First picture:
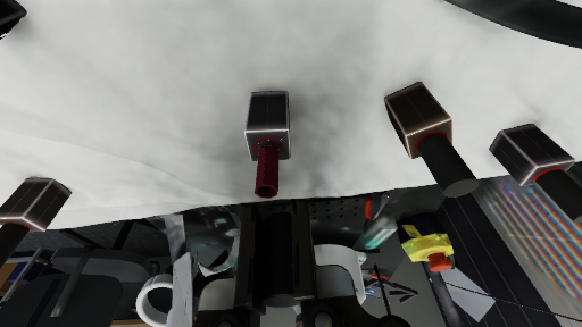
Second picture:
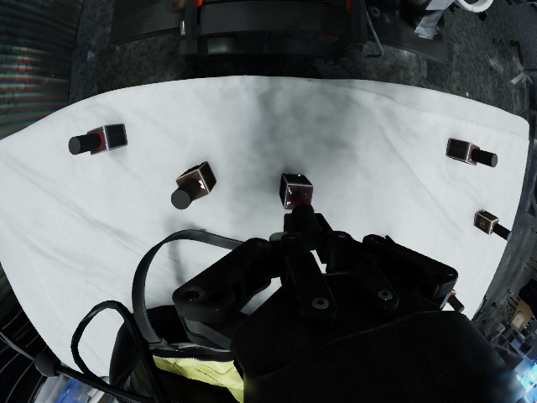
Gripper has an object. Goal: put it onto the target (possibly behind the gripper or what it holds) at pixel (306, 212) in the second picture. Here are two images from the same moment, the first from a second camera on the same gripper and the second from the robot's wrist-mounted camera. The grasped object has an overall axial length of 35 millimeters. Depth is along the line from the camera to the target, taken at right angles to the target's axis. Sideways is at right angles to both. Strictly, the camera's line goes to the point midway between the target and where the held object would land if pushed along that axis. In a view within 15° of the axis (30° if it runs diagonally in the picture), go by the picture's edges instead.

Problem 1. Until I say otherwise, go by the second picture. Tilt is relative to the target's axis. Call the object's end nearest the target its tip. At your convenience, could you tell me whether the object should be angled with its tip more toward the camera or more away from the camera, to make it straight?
Away
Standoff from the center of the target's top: 15 mm
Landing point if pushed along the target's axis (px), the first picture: (281, 195)
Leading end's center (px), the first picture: (281, 221)
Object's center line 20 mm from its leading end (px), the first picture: (282, 262)

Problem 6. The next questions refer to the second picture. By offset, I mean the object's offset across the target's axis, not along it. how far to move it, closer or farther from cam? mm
farther, 7 mm

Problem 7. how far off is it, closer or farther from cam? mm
closer, 7 mm
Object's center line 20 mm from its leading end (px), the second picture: (307, 227)
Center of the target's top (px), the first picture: (266, 191)
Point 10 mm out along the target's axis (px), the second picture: (309, 217)
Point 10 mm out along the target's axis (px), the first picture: (265, 208)

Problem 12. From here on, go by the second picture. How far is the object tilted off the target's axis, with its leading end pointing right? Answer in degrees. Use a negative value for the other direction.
2

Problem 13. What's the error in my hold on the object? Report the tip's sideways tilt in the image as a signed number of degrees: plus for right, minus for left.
2°
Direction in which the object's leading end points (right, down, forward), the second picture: [-0.04, -0.40, 0.92]

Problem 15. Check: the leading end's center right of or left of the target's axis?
Left

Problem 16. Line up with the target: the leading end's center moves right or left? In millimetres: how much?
4 mm right
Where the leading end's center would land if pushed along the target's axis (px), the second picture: (298, 207)
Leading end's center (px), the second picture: (302, 214)

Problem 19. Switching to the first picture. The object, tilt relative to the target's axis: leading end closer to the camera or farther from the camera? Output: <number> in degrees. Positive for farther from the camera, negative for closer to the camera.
4

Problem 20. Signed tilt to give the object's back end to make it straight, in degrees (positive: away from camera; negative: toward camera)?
+4°

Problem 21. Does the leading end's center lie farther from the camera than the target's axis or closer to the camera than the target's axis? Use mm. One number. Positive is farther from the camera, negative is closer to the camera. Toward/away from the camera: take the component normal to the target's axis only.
3
